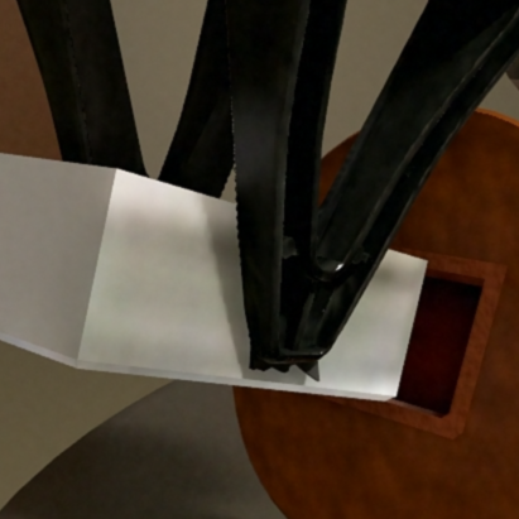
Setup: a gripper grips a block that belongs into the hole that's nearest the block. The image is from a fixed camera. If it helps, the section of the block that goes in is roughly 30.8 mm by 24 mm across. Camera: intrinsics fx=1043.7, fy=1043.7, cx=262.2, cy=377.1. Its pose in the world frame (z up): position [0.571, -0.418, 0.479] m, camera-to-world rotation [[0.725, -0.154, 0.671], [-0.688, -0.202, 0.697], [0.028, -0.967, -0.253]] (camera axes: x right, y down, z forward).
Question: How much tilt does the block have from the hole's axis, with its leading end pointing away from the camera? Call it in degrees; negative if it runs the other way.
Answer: 1.0
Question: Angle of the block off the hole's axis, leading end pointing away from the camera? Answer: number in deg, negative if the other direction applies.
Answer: 1.0
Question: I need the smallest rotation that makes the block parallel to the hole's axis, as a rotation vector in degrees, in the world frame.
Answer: [0, 3, -1]
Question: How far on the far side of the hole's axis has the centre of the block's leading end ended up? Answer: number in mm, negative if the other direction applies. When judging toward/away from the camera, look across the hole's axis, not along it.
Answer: 3.6
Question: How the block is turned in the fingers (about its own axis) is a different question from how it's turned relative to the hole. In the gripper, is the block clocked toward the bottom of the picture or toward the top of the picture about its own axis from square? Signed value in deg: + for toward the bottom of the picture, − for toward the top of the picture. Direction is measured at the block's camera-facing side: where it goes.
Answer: -0.8
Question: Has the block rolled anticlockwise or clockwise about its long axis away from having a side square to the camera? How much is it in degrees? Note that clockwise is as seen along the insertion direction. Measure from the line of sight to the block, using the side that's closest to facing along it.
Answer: 1.5 deg clockwise
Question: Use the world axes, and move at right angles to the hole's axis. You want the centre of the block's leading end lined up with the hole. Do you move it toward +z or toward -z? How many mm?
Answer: 0.4 mm -z
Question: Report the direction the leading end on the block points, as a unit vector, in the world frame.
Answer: [0.97, 0.02, -0.25]
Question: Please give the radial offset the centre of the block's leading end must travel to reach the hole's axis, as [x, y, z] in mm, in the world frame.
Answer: [-0.1, -3.6, -0.4]
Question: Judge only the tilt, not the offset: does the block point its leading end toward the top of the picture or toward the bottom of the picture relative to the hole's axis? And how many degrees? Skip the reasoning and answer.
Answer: 2.8 deg up
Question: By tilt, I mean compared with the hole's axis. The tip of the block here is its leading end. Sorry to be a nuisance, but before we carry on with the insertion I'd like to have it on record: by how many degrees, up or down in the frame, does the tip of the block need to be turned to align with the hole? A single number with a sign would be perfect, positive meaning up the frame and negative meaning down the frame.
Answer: -2.8°
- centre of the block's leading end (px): (342, 316)
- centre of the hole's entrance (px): (394, 332)
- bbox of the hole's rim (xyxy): [313, 253, 485, 420]
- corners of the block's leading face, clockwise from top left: (294, 237), (428, 260), (394, 403), (266, 364)
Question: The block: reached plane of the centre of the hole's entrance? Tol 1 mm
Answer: no
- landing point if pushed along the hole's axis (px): (379, 326)
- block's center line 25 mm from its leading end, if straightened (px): (242, 287)
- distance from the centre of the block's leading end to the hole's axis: 3.6 mm
